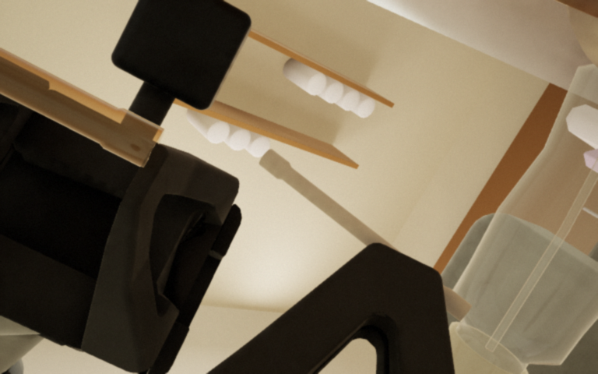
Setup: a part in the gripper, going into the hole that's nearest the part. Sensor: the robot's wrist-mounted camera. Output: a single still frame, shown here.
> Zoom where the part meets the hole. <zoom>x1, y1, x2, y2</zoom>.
<zoom>70, 0, 430, 360</zoom>
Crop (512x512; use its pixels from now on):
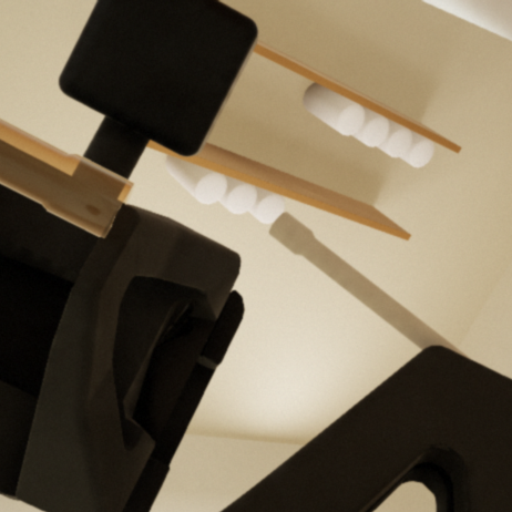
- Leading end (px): [277, 222]
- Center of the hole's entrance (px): [118, 211]
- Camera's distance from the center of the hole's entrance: 13.3 cm
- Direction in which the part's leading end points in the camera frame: [-0.77, -0.60, 0.22]
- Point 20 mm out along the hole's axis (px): [245, 268]
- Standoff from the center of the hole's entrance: 21.4 mm
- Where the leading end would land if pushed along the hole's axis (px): [140, 159]
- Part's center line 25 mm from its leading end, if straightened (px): [431, 293]
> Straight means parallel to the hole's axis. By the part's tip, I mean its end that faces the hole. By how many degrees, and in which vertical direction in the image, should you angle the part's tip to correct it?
13° down
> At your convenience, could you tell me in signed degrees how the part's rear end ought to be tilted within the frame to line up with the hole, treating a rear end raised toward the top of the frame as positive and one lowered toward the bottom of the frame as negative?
+13°
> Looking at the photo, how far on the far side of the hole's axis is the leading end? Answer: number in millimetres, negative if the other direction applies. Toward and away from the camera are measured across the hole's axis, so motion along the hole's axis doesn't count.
-2.0
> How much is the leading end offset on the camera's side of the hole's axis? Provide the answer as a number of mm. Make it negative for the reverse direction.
+2.0
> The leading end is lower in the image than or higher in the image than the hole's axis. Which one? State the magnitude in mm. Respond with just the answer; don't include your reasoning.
Higher, 8.0 mm
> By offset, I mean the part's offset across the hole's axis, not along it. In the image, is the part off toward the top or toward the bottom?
Top
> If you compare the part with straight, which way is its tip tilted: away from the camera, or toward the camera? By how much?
Away from the camera, 19 degrees
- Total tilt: 23°
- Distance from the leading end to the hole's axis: 8.2 mm
